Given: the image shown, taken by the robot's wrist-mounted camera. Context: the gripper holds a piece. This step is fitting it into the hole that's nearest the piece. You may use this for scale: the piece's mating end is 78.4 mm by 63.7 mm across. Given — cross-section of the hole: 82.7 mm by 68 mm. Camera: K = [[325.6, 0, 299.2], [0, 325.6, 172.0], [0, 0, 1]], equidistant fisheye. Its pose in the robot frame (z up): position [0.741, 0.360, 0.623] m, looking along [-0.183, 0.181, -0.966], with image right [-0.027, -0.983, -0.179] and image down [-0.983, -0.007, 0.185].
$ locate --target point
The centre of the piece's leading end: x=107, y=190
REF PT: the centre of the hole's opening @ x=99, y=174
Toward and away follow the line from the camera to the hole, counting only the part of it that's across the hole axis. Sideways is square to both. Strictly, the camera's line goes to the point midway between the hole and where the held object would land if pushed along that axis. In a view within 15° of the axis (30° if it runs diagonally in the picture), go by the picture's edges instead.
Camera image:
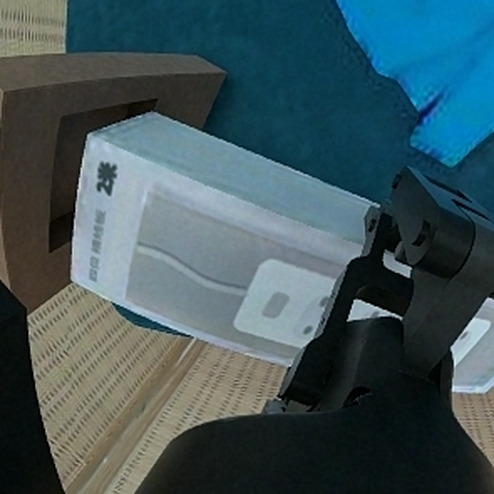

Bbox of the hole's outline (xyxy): [48, 98, 158, 254]
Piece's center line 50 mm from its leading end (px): x=193, y=230
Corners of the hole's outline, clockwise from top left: x=60, y=116, x=158, y=98, x=124, y=208, x=48, y=254
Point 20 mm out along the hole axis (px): x=123, y=195
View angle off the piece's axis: 68 degrees
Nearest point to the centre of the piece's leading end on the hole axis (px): x=114, y=187
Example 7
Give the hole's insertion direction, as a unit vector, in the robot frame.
[0.53, 0.85, 0.00]
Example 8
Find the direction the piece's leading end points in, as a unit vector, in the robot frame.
[0.42, 0.88, 0.23]
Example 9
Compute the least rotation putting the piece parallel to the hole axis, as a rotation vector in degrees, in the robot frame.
[-11, 7, -6]
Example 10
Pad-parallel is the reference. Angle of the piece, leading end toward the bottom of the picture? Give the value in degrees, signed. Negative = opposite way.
0
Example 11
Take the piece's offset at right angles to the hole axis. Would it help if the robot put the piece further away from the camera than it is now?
Yes
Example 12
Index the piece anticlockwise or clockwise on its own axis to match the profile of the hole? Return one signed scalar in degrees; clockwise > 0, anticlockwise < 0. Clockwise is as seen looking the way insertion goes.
-6
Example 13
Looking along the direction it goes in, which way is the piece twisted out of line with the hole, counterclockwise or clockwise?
It's twisted 6° clockwise out of line.
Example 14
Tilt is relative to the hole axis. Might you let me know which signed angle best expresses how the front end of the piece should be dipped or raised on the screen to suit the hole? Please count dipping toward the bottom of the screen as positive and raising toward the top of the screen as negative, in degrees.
-13°
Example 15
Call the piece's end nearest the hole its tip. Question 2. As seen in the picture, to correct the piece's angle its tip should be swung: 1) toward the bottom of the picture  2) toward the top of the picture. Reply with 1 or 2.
2
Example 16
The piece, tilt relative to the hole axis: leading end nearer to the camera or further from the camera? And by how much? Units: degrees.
Nearer, 7 degrees
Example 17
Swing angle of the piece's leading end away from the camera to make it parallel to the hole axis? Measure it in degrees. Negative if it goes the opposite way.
+7
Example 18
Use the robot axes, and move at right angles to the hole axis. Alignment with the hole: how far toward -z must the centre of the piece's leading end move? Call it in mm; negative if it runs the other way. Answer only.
+5
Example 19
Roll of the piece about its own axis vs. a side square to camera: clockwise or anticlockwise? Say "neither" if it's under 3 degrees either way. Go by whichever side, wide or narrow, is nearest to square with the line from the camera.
Anticlockwise
